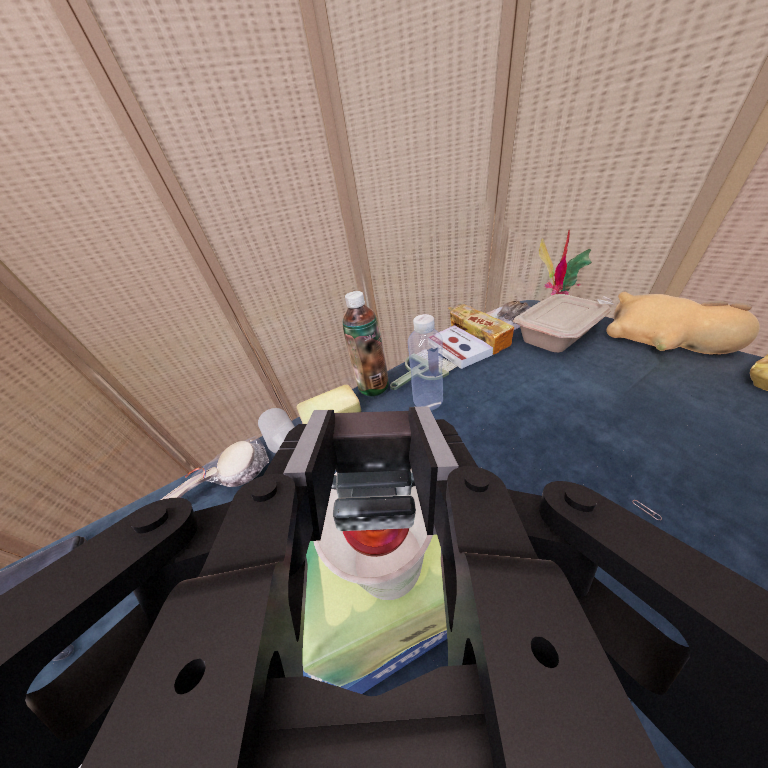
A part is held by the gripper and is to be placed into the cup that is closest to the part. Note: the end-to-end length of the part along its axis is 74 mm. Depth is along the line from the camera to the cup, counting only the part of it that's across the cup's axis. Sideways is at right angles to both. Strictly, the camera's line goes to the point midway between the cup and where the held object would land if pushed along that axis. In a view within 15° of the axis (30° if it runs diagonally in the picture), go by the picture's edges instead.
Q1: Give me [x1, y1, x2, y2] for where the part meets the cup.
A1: [180, 310, 570, 700]
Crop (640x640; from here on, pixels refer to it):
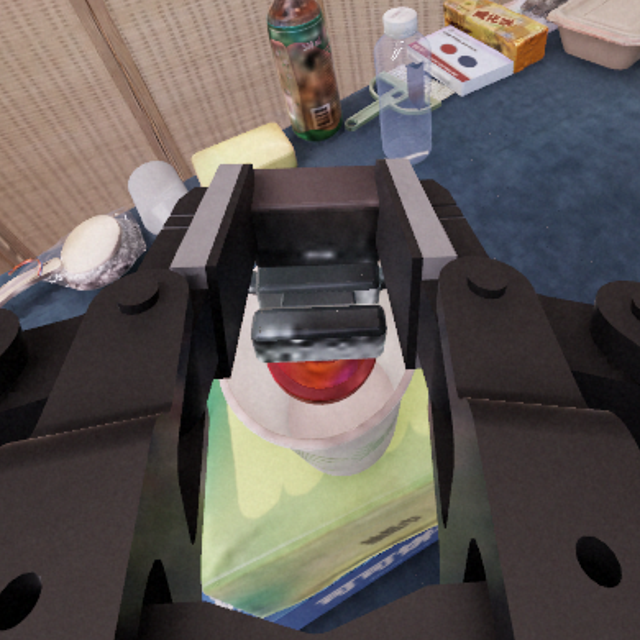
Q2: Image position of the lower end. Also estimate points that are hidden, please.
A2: (321, 343)
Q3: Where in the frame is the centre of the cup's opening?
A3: (316, 325)
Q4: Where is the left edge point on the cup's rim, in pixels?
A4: (224, 368)
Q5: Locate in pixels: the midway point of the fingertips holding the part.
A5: (315, 213)
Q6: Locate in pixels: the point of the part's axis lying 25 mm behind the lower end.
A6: (319, 306)
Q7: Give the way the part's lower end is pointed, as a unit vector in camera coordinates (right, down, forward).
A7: [0.00, 0.76, 0.64]
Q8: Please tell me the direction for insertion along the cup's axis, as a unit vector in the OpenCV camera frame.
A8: [0.14, 0.76, 0.63]
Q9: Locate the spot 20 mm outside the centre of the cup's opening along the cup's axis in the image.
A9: (306, 297)
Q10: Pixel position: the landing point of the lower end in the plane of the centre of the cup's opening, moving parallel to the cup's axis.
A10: (325, 355)
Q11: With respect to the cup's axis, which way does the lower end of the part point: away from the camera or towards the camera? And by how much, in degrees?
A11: 4 degrees away
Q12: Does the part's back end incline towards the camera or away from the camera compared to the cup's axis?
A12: Towards
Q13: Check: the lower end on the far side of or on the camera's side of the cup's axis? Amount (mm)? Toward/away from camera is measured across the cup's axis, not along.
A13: 11 mm to the camera's side
